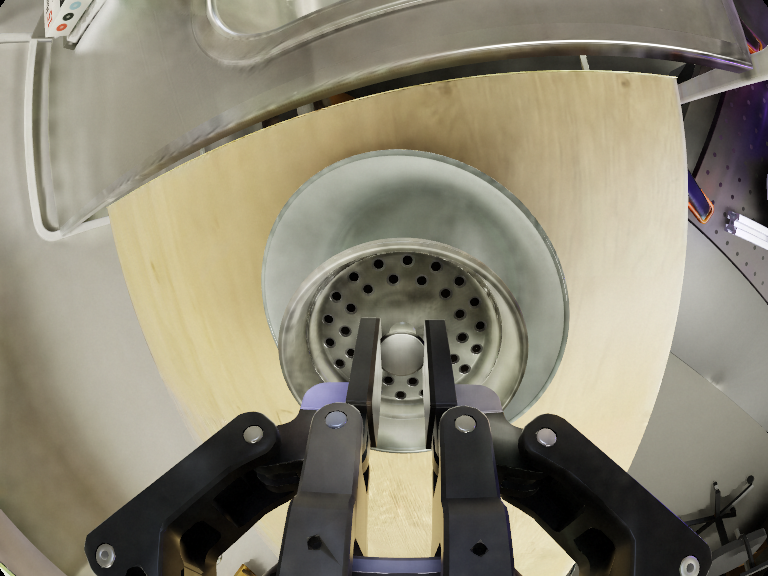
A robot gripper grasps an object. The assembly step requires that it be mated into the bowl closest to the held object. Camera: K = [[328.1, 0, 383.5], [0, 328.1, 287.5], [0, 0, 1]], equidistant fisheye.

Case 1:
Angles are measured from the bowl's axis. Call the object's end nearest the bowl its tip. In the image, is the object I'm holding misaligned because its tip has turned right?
No
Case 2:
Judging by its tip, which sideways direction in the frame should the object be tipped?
Right
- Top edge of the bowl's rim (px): (397, 154)
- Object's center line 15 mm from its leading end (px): (403, 355)
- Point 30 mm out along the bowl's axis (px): (375, 356)
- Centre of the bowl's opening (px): (395, 326)
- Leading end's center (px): (403, 334)
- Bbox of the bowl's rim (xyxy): [264, 155, 564, 443]
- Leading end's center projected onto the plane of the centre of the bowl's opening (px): (427, 294)
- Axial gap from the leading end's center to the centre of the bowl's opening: 41 mm
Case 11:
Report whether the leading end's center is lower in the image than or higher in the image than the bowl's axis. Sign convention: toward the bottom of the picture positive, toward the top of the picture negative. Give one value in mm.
-21
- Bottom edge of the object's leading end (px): (401, 400)
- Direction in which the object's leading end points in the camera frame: [0.07, -0.35, 0.93]
